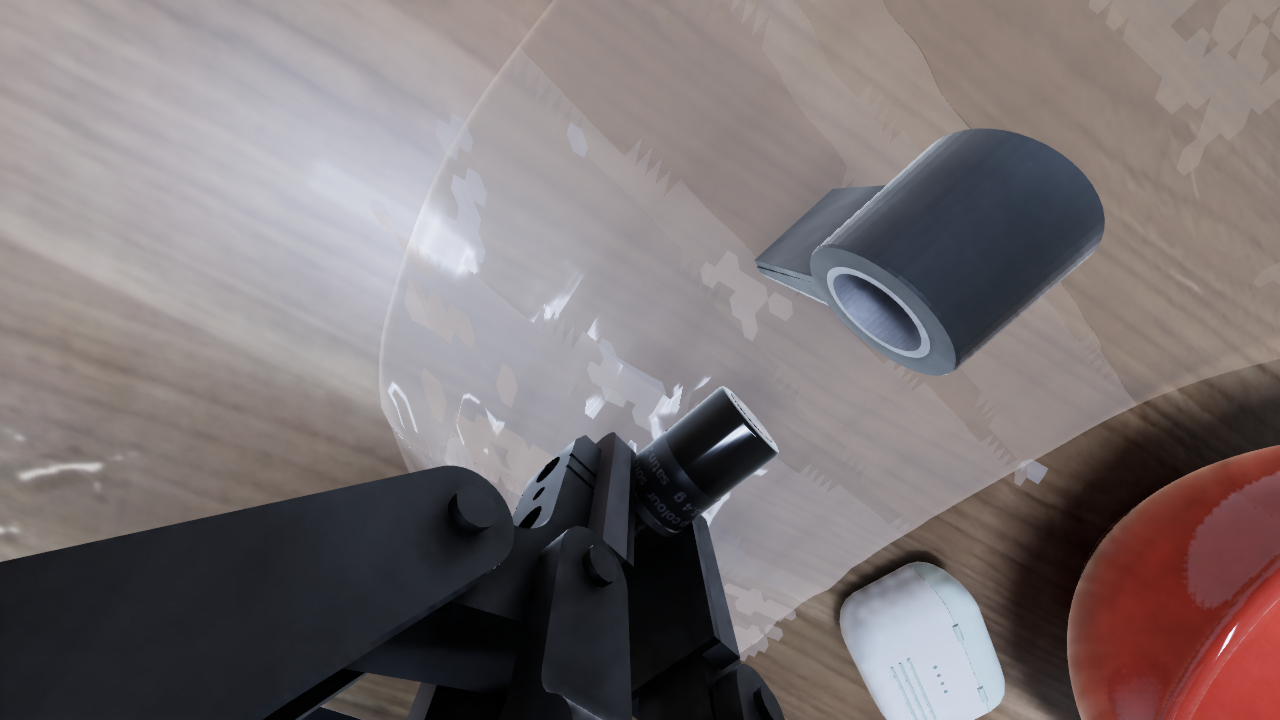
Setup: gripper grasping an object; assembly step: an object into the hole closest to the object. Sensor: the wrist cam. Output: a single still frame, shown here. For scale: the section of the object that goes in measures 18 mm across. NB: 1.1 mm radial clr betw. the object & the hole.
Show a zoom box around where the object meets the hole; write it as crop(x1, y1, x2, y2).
crop(620, 150, 1060, 590)
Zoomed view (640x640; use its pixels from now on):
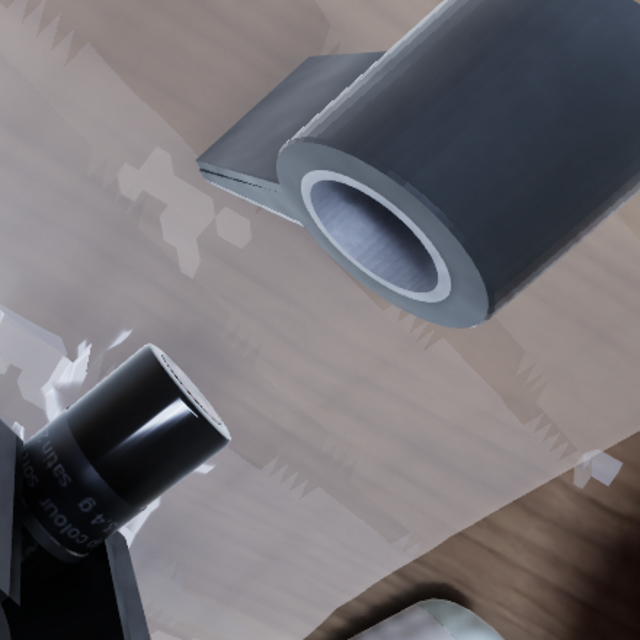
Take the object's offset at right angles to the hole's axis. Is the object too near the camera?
No
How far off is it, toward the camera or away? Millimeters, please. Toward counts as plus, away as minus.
-3.7 mm
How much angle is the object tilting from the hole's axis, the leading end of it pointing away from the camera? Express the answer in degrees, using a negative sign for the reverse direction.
-7
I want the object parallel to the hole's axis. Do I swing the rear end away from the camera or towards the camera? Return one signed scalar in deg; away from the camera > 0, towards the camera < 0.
-7
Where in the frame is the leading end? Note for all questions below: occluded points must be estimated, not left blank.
x=192, y=388
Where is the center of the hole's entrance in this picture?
x=369, y=237
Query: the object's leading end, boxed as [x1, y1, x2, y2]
[150, 340, 235, 439]
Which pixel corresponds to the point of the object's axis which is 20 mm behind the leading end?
x=87, y=470
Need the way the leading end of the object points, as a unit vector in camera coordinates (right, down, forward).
[0.73, -0.65, -0.20]
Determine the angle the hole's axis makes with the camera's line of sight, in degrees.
69
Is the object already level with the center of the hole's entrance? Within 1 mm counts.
no
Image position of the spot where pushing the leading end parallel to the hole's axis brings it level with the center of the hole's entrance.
x=359, y=241
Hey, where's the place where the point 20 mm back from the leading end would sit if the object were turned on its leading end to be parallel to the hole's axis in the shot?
x=88, y=478
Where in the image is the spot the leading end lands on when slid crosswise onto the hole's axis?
x=194, y=389
